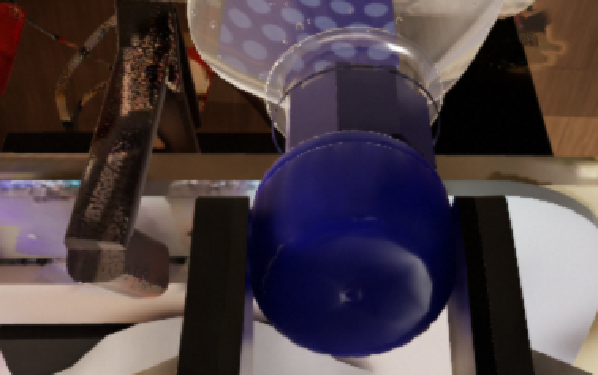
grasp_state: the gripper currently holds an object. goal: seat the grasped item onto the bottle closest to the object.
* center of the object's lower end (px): x=350, y=208
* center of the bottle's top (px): x=359, y=183
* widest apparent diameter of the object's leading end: 192 px
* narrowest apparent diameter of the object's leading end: 154 px
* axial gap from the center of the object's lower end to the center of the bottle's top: 7.0 mm
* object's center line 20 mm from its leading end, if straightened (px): x=355, y=315
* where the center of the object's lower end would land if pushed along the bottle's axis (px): x=349, y=175
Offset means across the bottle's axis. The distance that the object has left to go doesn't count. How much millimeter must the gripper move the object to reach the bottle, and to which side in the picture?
1.6 mm to the right
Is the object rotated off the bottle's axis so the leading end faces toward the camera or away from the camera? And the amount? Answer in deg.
away, 14°
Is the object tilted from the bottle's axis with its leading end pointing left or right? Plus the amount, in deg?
left, 1°
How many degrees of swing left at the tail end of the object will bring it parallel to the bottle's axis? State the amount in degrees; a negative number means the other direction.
1
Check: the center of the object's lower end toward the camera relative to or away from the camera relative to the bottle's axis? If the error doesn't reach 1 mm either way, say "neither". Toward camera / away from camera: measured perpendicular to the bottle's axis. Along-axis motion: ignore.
toward
